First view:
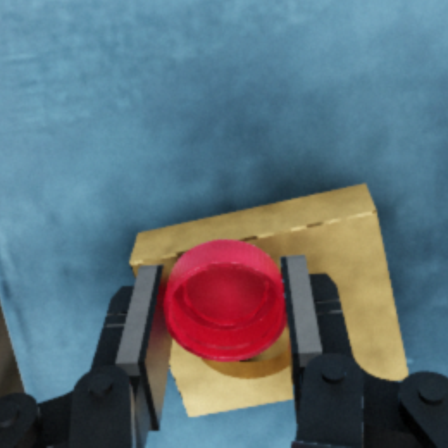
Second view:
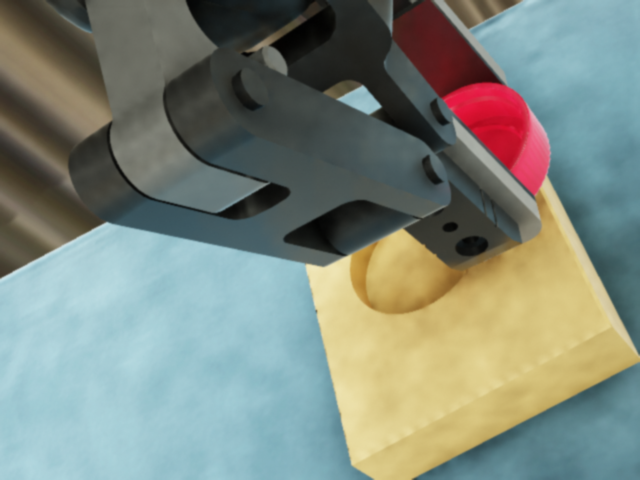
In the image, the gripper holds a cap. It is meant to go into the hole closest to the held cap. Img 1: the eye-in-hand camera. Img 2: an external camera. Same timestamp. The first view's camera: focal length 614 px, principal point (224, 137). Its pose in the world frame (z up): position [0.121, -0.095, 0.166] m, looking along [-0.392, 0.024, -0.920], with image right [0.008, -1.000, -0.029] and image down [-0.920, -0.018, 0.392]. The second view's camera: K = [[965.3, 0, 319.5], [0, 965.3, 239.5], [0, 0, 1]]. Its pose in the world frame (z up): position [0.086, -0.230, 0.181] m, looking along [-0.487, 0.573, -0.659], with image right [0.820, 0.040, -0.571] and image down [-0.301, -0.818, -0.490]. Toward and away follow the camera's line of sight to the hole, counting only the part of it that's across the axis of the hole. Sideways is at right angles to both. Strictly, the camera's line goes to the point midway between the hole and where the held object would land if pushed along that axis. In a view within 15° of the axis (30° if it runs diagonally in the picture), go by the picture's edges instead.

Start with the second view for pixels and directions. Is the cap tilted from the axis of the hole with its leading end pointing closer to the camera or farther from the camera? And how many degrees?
farther, 0.5°

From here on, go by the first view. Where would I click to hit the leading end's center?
(225, 285)

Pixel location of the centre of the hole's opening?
(248, 334)

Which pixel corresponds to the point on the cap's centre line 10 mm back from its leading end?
(225, 309)

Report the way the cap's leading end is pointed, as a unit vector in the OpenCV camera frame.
[0.01, -0.40, 0.91]

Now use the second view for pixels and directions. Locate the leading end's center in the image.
(485, 174)

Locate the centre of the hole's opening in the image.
(413, 246)

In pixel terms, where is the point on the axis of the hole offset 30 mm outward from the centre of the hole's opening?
(342, 179)

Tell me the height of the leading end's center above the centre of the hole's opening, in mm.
7.4 mm

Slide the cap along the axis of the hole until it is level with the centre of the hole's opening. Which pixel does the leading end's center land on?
(500, 191)

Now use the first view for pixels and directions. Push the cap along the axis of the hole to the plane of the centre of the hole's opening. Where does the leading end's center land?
(226, 269)

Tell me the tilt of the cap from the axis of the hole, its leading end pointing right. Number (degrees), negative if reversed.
-1.1
